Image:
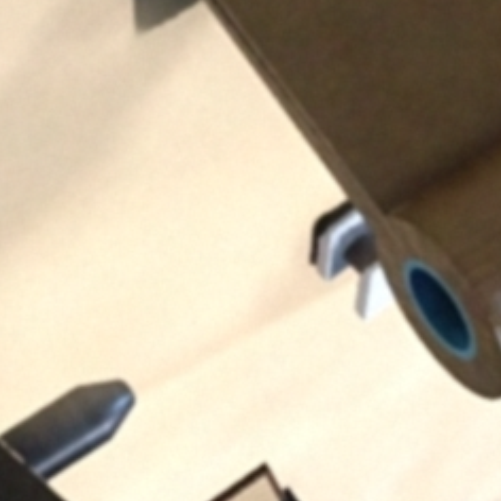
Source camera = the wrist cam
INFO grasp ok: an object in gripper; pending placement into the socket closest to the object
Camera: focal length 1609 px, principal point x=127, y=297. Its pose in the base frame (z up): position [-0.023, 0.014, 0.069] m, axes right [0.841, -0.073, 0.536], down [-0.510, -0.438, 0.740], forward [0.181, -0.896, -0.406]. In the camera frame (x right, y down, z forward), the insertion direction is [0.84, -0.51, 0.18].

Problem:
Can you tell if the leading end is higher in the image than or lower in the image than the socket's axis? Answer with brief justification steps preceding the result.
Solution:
Leading end at x=129, y=389, socket at x=439, y=309
Gap along the axis ≈ 31.5 mm
Pushed straight in, it lands at x=405, y=219
Its miss has a component of 94.5 px toward the top of the picture
Scale that way ≈ 10.27 px/mm
Offset = 94.5 / 10.27 = 9.2 mm
So: higher
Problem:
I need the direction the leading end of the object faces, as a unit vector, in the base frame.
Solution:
[1.00, -0.02, -0.02]
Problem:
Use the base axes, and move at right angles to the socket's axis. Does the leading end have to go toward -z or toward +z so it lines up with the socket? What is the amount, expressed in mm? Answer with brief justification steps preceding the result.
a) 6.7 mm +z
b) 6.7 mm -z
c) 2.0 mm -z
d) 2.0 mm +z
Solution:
Move toward the bottom of the picture ≈ 9.2 mm, along [0.00, -0.34, 0.94]
Move away from the viewer ≈ 5.7 mm, along [0.00, -0.94, -0.34]
z: 9.2 × 0.94 + 5.7 × -0.34 = 6.7 mm
So: a
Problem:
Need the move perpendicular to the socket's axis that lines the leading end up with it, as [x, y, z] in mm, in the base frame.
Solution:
[0.0, -8.5, 6.7]
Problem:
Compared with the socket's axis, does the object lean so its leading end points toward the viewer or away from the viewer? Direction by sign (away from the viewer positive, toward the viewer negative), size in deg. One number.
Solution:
1
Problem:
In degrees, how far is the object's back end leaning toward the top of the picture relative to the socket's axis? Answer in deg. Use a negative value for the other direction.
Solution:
-1
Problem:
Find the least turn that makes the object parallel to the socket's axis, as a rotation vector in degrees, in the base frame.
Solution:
[0, -1, 1]
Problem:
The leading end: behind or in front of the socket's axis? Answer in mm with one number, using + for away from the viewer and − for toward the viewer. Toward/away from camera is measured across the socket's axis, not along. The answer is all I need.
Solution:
-5.7
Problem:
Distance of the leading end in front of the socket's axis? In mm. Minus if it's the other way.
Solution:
5.7
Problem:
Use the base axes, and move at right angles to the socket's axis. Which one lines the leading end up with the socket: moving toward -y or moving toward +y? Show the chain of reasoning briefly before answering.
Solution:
Move toward the bottom of the picture ≈ 9.2 mm, along [0.00, -0.34, 0.94]
Move away from the viewer ≈ 5.7 mm, along [0.00, -0.94, -0.34]
y: 9.2 × -0.34 + 5.7 × -0.94 = -8.5 mm
So: -y
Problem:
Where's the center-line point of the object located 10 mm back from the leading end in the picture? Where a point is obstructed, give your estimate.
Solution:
x=39, y=448
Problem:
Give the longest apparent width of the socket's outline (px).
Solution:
98
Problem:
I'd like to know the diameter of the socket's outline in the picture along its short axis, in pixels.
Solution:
33
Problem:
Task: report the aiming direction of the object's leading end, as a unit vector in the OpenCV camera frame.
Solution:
[0.83, -0.52, 0.21]
